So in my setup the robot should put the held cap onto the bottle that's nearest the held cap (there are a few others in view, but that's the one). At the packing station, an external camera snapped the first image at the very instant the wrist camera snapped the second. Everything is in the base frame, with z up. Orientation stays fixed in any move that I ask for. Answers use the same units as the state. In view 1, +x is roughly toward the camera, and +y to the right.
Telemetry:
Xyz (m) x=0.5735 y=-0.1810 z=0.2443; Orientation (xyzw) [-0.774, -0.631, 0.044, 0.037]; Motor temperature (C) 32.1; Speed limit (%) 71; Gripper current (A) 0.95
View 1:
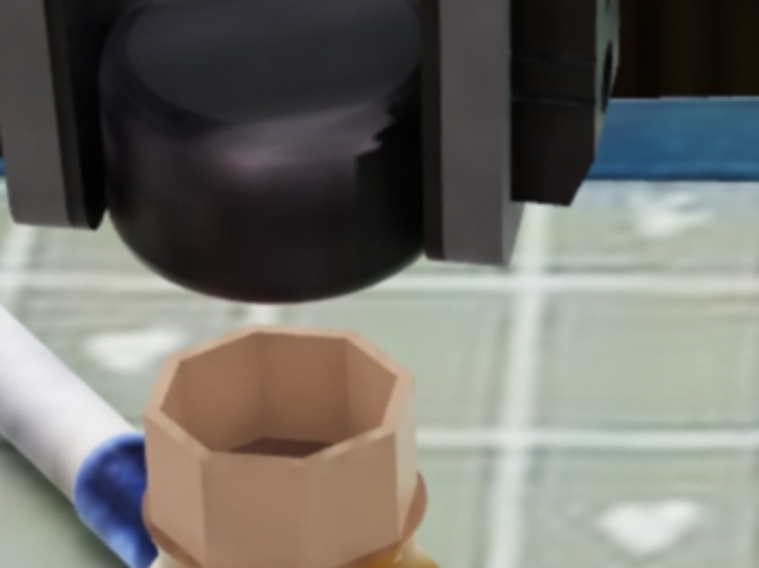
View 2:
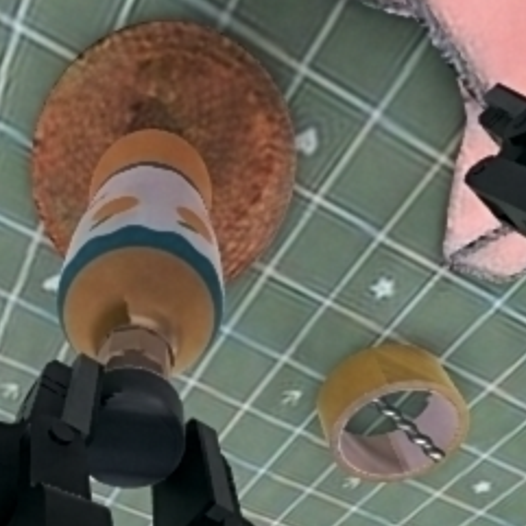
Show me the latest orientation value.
[-0.774, -0.631, 0.044, 0.037]
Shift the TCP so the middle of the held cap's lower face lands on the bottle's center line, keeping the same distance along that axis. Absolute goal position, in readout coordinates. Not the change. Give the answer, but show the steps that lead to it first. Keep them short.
Now at x=0.5735 y=-0.1810 z=0.2443
Move by x=-0.0046 y=-0.0013 z=0.0000
x: 0.5735 - 0.0046 = 0.5689
y: -0.1810 - 0.0013 = -0.1823
z: 0.2443 + 0.0000 = 0.2443
Answer: x=0.5689 y=-0.1823 z=0.2443
